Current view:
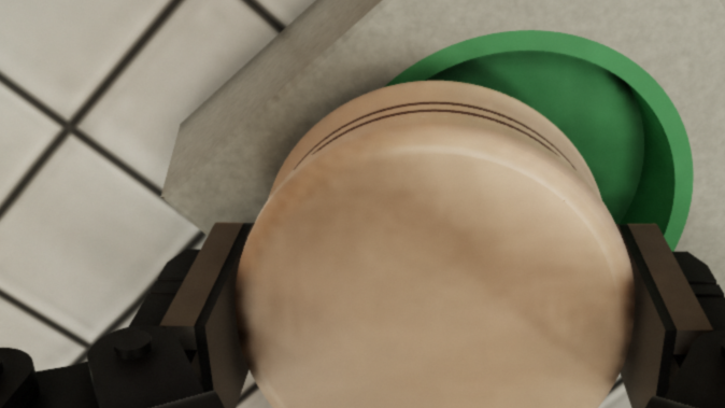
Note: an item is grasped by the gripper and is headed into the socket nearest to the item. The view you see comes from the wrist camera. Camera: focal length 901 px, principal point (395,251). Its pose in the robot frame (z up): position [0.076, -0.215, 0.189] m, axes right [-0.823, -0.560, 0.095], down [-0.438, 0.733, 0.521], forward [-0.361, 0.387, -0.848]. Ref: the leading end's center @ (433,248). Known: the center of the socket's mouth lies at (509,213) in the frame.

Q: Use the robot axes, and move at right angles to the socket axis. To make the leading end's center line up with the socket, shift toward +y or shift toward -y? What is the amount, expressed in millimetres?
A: -y, 10.9 mm
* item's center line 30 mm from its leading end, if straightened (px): (457,344)
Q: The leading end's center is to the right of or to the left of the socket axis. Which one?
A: left
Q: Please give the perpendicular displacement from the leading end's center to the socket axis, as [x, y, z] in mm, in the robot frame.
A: [-12.3, -10.9, 0.0]
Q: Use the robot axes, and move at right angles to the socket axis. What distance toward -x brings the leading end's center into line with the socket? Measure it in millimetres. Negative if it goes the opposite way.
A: 12.3
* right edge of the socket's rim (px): (673,158)
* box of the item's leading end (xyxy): [264, 80, 605, 391]
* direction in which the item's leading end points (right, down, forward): [0.04, -0.41, 0.91]
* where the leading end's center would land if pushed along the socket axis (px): (428,226)
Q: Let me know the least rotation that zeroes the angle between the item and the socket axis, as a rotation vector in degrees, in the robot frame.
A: [-2, -10, 0]
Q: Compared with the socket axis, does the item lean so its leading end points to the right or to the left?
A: right
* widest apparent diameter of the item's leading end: 342 px
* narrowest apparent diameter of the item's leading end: 311 px
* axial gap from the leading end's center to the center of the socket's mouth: 8.3 mm
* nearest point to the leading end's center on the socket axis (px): (518,234)
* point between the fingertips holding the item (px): (433,271)
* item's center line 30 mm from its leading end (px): (433,325)
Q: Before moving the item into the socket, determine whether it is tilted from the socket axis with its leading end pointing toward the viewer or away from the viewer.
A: away
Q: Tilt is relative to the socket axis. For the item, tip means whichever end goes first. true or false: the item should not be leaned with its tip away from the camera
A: true
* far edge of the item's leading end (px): (480,386)
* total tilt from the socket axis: 11 degrees
